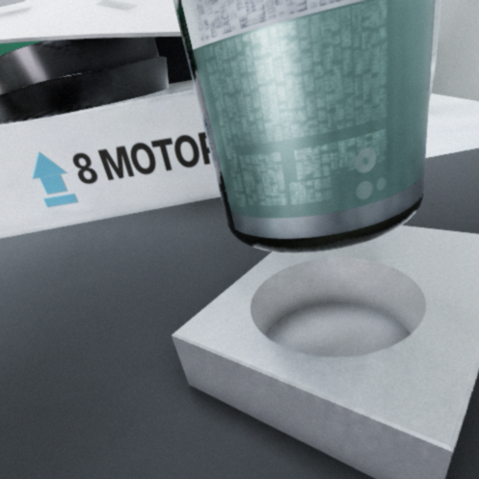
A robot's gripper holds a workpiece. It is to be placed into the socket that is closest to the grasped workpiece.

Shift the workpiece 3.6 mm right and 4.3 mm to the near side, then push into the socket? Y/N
No. Tilt the workpiece's rear end 3.0° right, pivoting on its lower end. Then make that move, and push it straight in.

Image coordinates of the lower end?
[320, 215]

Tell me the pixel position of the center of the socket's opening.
[333, 298]

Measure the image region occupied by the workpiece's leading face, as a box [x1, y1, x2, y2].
[235, 185, 416, 256]

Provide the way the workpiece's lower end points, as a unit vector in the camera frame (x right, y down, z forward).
[0.20, 0.81, 0.54]

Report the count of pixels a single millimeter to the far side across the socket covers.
1.5

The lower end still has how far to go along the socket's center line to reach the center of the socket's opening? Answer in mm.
32.2 mm

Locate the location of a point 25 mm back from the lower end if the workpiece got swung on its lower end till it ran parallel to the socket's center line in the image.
[317, 138]

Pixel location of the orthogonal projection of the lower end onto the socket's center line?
[331, 219]

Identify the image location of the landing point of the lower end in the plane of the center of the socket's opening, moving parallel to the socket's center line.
[323, 292]
